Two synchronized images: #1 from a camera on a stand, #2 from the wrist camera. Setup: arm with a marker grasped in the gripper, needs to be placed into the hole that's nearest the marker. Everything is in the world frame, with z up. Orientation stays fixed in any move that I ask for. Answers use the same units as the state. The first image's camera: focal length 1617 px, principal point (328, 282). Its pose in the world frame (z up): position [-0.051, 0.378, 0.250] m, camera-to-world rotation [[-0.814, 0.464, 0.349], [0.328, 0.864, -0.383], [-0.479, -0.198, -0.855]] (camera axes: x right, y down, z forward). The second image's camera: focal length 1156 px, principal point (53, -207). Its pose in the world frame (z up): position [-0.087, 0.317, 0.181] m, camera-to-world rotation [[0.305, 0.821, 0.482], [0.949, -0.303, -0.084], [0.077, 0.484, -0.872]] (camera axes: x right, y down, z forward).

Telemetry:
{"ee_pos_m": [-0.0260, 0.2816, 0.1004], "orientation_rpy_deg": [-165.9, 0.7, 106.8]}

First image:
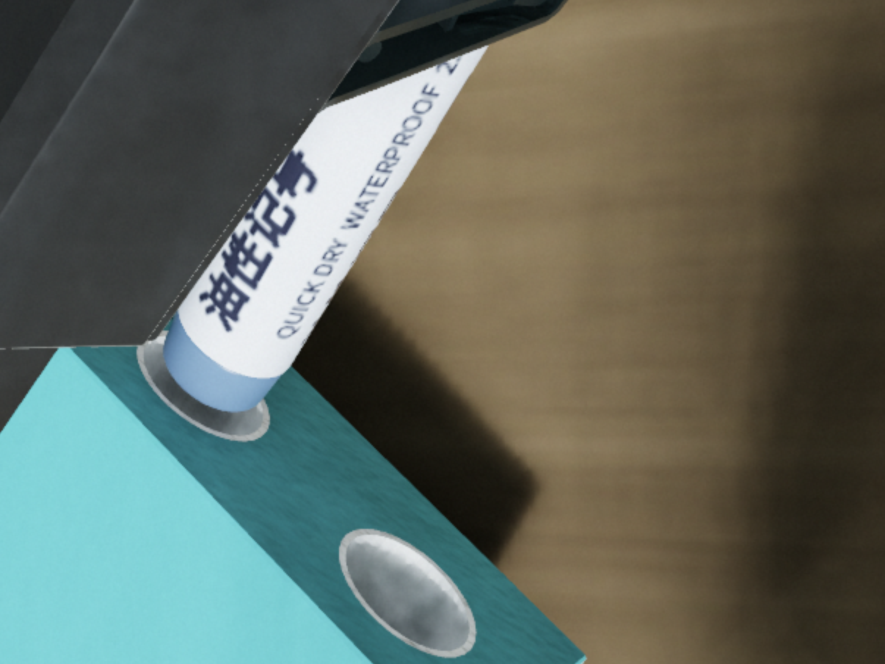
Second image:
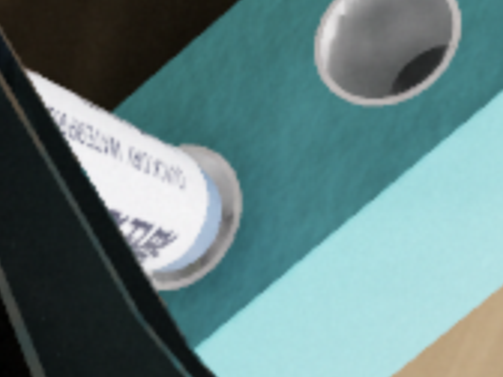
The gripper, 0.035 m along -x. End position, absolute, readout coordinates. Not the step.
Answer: [-0.0610, 0.2816, 0.1004]
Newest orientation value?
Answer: [-165.9, 0.7, 106.8]
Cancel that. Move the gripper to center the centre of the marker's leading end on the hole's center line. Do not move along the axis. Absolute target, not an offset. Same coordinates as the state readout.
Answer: [-0.0261, 0.2804, 0.0987]
